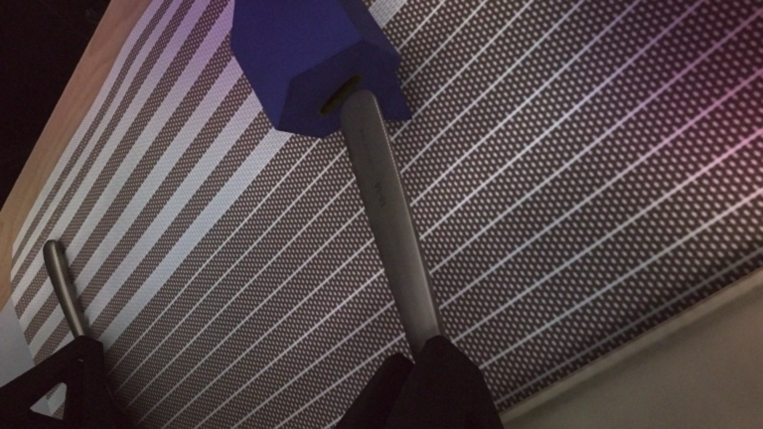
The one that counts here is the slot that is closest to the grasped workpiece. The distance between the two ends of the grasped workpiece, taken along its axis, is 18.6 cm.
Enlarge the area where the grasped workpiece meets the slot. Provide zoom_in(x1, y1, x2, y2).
zoom_in(250, 20, 520, 290)
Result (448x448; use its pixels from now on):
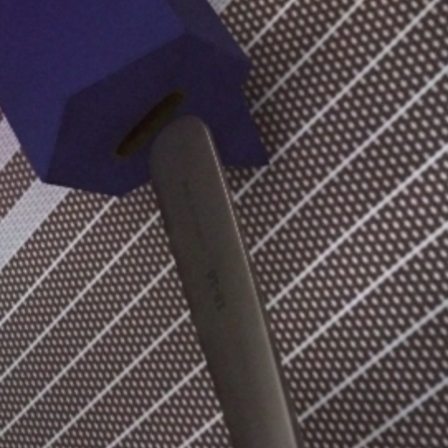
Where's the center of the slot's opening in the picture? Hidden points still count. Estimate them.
(148, 125)
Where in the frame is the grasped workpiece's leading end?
(171, 125)
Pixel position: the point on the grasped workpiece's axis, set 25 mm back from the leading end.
(208, 246)
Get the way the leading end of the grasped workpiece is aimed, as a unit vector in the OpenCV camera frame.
[-0.26, -0.86, 0.44]
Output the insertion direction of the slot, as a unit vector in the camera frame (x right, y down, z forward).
[-0.49, -0.82, 0.29]
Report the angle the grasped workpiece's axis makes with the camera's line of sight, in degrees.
50
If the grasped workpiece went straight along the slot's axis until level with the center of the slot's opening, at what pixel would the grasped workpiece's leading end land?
(151, 93)
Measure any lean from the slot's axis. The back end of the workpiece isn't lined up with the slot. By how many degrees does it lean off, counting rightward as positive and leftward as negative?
-12°
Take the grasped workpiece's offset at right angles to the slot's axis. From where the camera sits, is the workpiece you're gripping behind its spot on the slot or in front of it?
In front
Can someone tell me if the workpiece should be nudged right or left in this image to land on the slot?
It should be nudged left.
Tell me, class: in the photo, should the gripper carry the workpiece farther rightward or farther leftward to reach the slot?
It should carry it farther leftward.
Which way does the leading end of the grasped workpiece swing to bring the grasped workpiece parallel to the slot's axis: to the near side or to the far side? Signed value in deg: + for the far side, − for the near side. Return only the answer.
-11
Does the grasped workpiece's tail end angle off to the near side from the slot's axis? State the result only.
Yes
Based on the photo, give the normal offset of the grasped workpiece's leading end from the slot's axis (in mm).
8.7
